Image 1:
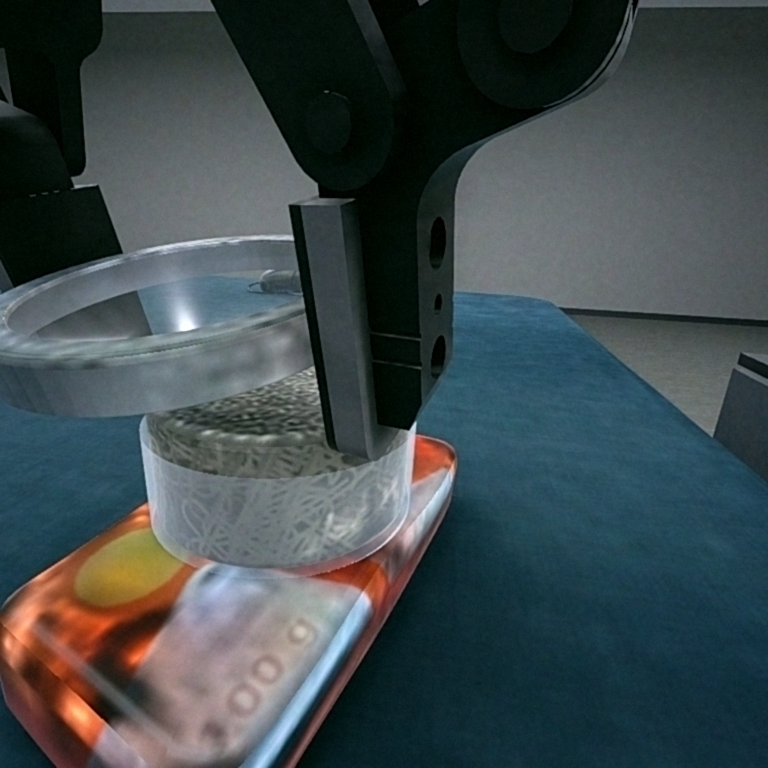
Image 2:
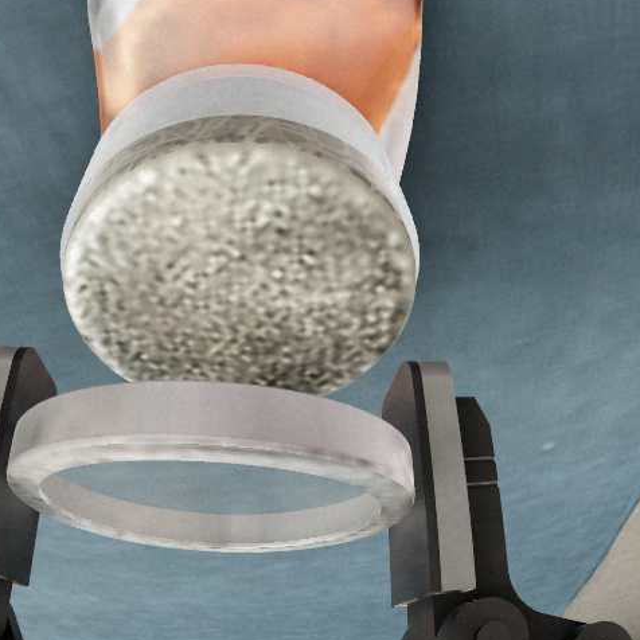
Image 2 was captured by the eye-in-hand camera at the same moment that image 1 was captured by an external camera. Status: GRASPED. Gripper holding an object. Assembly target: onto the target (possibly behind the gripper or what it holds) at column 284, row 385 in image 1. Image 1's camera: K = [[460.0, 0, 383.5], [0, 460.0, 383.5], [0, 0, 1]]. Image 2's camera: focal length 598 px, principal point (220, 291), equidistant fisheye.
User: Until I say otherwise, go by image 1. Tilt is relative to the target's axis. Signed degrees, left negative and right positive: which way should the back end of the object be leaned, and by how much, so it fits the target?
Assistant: +9.4°
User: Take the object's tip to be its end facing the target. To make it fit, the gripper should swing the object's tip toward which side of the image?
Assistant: Left
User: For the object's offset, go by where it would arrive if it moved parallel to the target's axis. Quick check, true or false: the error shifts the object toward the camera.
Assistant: True
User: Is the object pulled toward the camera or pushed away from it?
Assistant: pulled
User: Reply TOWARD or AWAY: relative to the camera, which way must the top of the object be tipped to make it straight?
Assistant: AWAY
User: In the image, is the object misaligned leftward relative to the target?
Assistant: Yes
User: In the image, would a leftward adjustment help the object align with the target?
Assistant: No
